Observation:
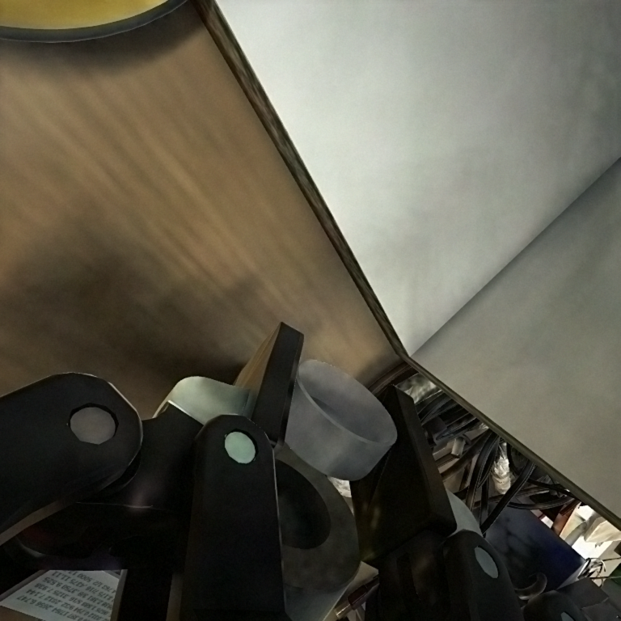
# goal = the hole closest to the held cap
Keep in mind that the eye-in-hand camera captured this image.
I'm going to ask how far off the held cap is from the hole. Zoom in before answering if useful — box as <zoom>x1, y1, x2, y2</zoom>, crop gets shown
<zoom>190, 340, 440, 590</zoom>
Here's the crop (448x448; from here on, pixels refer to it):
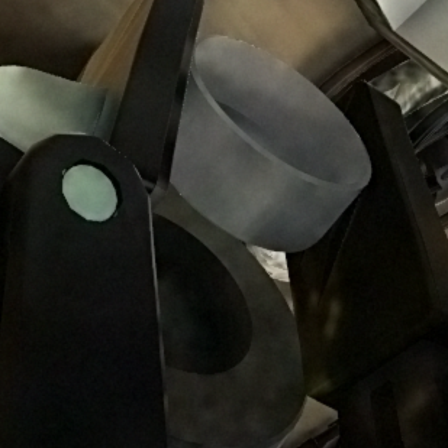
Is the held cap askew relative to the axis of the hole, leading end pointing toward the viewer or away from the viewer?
Away
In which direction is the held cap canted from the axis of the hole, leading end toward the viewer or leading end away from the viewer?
Away
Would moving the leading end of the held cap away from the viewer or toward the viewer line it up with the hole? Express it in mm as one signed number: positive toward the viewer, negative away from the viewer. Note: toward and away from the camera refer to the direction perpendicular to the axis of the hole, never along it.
+0.3
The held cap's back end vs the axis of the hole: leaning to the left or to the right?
Right
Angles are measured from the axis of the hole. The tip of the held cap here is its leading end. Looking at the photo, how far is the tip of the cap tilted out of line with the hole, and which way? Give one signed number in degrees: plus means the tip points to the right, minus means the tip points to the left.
-3.8°
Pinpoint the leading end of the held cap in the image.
(232, 168)
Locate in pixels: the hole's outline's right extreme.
(250, 346)
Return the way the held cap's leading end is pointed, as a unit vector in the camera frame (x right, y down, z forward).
[-0.54, 0.80, 0.27]
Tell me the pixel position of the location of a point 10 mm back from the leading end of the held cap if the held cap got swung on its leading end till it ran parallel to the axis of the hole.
(272, 107)
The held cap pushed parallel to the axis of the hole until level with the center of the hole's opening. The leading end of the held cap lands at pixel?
(162, 277)
